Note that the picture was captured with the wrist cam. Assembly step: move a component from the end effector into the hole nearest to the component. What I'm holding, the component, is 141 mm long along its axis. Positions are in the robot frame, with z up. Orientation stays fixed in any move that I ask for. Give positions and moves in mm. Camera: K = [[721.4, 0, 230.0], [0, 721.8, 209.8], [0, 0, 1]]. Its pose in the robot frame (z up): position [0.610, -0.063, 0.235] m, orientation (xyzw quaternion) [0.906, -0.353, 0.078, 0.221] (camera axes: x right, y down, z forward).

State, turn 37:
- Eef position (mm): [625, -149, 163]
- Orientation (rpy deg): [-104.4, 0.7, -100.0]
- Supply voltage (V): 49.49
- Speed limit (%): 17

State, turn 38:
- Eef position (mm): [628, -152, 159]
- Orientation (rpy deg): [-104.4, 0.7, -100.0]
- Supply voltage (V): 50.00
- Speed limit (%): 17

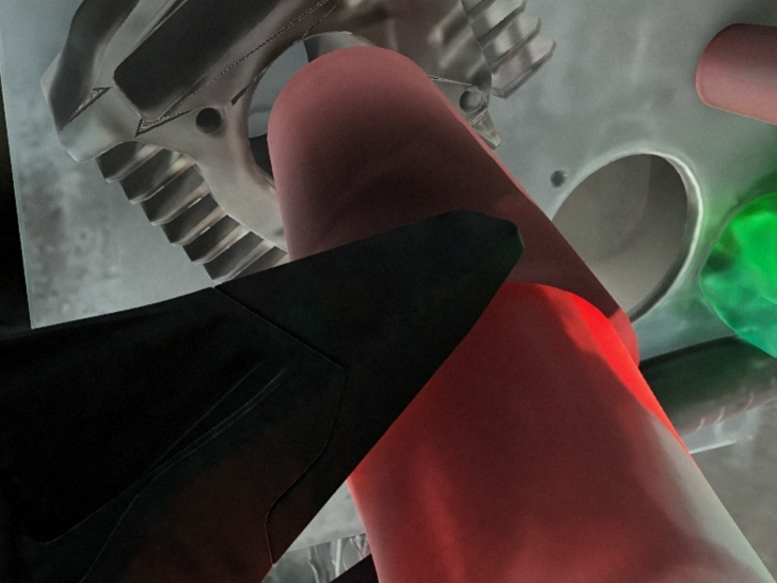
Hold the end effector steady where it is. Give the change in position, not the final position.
[0, 0, 0]
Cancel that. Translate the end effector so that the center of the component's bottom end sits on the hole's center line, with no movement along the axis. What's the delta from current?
[-1, 1, 0]
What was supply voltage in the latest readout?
50.00 V
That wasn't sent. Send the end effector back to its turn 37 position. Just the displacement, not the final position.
[-3, 3, 4]
